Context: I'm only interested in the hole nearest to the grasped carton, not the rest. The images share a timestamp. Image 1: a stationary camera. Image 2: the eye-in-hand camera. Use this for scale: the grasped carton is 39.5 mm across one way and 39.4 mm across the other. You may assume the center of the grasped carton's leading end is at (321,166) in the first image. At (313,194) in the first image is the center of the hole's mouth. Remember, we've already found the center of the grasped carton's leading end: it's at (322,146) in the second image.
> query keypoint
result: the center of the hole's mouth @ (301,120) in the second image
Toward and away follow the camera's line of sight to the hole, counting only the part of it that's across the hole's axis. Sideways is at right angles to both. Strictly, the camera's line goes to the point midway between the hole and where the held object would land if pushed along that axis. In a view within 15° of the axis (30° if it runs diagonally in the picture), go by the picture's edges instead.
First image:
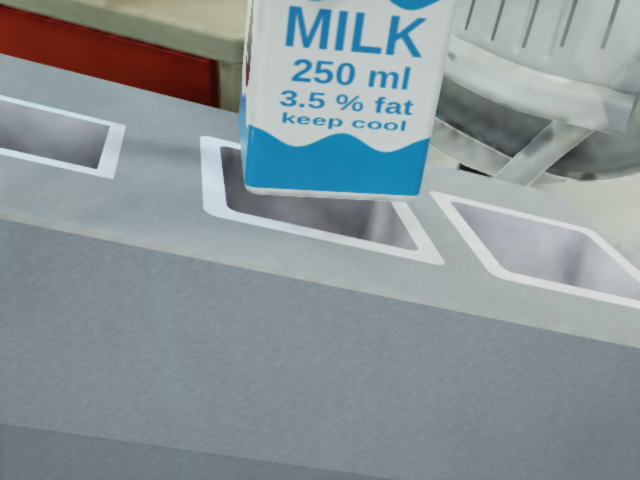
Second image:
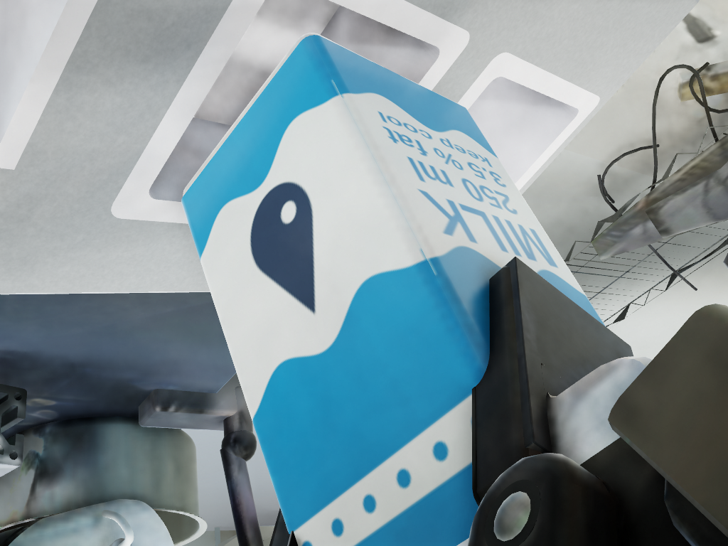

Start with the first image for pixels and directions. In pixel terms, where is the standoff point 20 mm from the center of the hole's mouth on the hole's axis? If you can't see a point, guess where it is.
(337,117)

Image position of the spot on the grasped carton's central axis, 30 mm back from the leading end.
(338,42)

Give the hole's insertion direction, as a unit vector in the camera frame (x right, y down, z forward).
[-0.29, 0.89, 0.36]

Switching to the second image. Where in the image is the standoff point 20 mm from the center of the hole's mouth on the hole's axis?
(358,194)

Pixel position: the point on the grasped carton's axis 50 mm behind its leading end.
(435,381)

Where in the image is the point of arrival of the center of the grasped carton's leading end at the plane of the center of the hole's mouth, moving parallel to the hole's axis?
(302,119)

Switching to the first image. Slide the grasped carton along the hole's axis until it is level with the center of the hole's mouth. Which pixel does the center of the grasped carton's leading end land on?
(312,194)

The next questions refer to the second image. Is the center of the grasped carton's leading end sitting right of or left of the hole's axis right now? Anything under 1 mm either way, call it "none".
none

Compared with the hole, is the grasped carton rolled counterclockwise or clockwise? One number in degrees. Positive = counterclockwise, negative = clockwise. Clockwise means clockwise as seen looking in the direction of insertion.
0

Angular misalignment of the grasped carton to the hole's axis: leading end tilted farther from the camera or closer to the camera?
farther

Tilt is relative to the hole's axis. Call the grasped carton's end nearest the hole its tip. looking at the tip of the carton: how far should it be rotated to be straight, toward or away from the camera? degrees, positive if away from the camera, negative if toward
-7°

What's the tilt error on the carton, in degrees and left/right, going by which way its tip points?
9° right

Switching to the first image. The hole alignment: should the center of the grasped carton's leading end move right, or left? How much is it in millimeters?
0 mm
